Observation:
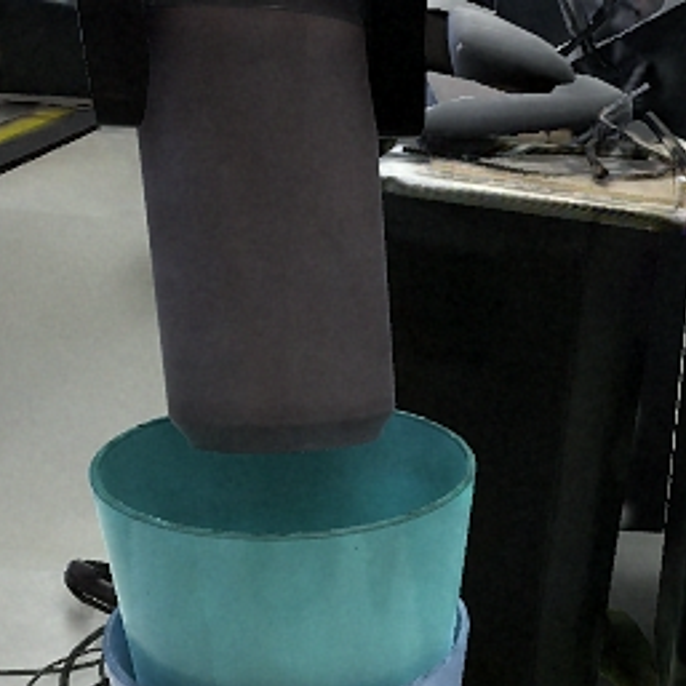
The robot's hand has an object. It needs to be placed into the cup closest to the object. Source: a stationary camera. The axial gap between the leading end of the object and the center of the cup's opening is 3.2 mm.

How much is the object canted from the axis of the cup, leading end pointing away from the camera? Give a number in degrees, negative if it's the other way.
-14

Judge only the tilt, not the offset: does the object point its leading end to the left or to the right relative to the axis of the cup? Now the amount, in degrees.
Right, 2°

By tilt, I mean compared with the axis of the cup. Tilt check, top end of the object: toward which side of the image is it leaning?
Left

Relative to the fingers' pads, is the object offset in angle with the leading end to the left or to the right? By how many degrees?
Left, 1°

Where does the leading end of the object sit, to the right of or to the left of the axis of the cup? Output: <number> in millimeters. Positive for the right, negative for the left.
0
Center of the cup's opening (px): [292, 460]
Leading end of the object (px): [288, 439]
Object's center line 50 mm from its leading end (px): [252, 32]
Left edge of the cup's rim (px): [100, 464]
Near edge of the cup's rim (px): [295, 538]
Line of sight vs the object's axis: 82°
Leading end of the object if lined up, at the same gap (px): [291, 438]
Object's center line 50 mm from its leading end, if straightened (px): [268, 29]
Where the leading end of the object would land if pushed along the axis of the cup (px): [289, 462]
